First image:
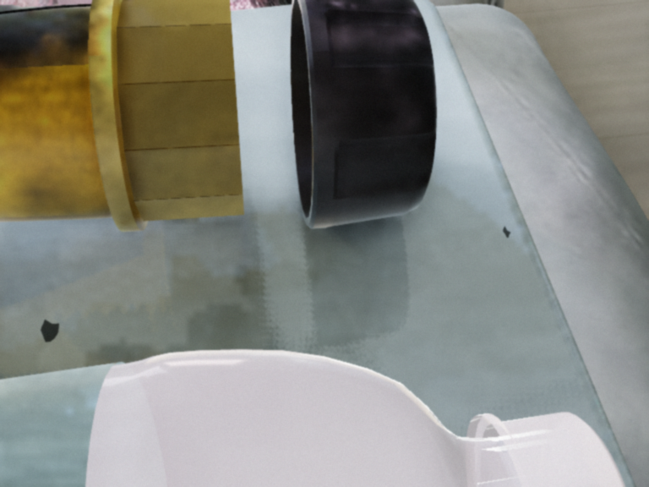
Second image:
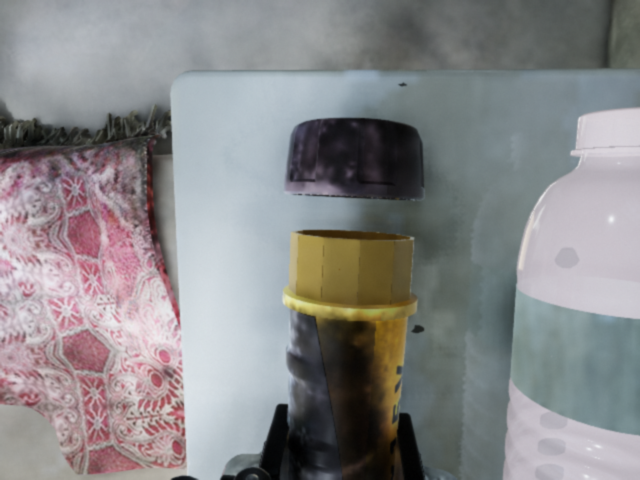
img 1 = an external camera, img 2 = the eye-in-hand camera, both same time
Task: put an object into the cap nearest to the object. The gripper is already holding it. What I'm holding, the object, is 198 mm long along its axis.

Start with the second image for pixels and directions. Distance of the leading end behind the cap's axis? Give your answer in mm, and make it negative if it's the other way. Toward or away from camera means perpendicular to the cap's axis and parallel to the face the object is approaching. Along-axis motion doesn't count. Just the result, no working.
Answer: -2
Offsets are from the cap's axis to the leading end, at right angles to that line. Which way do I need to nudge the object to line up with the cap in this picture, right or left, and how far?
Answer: Left, 1 mm
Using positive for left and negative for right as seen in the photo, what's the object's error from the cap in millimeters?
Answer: -1 mm
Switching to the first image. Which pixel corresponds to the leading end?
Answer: [237, 108]
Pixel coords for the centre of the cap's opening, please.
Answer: [300, 111]
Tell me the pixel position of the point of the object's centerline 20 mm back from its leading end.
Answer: [142, 113]
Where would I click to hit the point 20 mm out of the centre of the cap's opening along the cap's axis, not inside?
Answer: [209, 115]
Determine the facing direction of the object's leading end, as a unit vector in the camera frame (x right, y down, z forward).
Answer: [0.99, -0.07, 0.11]
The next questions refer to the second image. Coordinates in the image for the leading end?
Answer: [352, 234]
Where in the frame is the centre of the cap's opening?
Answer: [353, 197]
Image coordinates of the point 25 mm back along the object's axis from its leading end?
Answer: [349, 300]
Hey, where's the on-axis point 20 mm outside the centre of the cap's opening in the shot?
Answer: [350, 250]
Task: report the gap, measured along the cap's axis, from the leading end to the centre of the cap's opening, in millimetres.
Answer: 14
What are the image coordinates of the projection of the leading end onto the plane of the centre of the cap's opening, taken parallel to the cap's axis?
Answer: [354, 197]
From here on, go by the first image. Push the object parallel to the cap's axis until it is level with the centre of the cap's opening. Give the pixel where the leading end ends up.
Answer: [300, 105]
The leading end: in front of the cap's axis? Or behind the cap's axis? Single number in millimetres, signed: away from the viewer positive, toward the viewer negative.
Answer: -2
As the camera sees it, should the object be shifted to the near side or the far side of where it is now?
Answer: the far side
